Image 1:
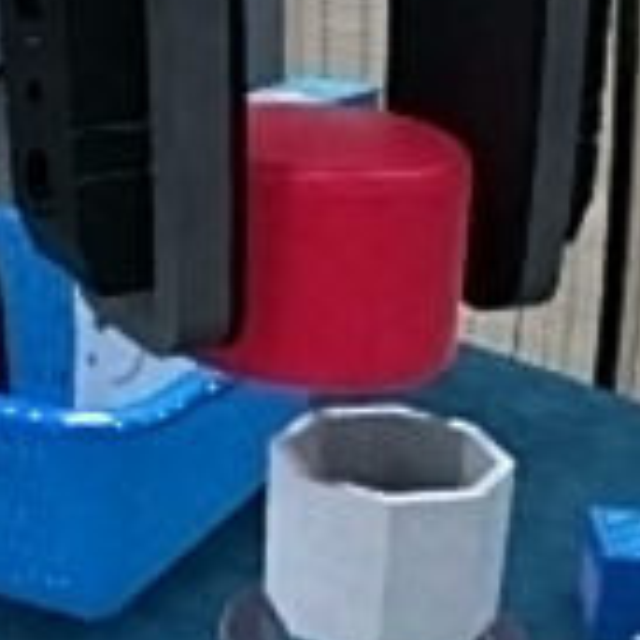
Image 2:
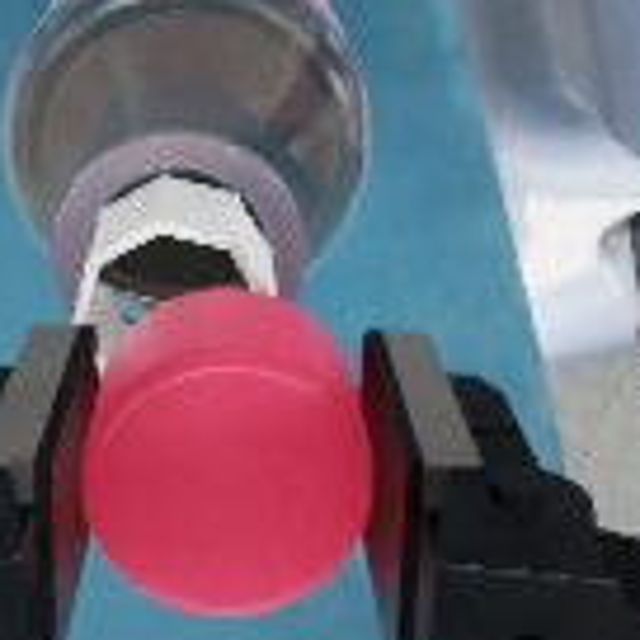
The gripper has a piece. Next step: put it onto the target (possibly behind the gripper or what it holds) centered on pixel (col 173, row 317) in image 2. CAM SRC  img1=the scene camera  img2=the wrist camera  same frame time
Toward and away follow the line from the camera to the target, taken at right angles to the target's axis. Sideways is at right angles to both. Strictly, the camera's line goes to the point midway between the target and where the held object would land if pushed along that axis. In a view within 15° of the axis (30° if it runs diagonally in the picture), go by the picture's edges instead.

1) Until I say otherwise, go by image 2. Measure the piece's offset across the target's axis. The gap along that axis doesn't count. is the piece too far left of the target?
no
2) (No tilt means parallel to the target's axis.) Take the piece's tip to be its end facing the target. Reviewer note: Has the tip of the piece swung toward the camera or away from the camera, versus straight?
The tip has swung 4° away from the camera.
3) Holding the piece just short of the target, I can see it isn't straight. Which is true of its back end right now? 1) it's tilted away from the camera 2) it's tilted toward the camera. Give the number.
2
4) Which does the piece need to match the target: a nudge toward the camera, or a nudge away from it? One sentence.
It needs a nudge toward the camera.
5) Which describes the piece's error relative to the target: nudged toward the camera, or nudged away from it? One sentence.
It's nudged away from the camera.
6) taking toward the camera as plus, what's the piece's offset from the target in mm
-6.6 mm
